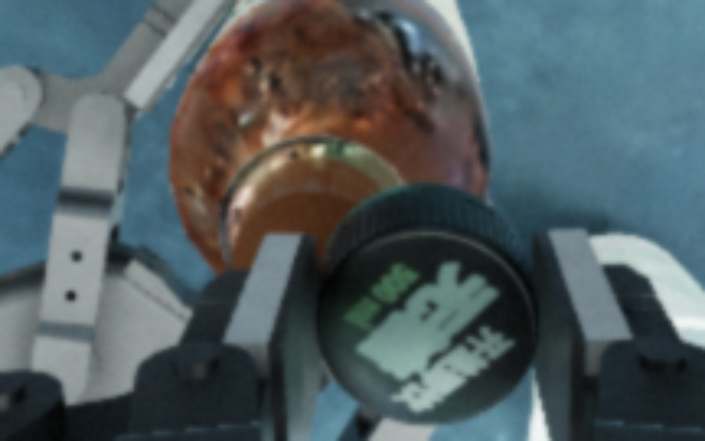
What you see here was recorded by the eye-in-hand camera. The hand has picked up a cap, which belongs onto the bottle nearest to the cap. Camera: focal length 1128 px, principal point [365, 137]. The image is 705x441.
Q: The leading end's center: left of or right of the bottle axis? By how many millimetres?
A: Right, 17 mm
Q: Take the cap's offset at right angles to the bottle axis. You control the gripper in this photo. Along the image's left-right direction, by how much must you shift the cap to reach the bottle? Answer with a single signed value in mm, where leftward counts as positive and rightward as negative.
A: +17 mm
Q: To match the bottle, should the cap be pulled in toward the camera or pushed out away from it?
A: Pushed out
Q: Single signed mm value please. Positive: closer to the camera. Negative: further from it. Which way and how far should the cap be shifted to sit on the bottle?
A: -2
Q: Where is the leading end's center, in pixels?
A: [424, 280]
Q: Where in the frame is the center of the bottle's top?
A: [312, 269]
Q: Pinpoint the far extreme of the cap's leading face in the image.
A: [412, 373]
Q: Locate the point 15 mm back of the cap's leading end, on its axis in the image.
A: [424, 326]
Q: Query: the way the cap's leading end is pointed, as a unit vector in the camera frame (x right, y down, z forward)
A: [0.05, -0.29, 0.96]
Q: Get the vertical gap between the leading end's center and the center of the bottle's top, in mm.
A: 4 mm
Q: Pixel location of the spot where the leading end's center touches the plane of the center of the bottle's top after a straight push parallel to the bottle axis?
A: [424, 270]
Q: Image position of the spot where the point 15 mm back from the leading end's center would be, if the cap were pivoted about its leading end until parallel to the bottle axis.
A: [424, 326]
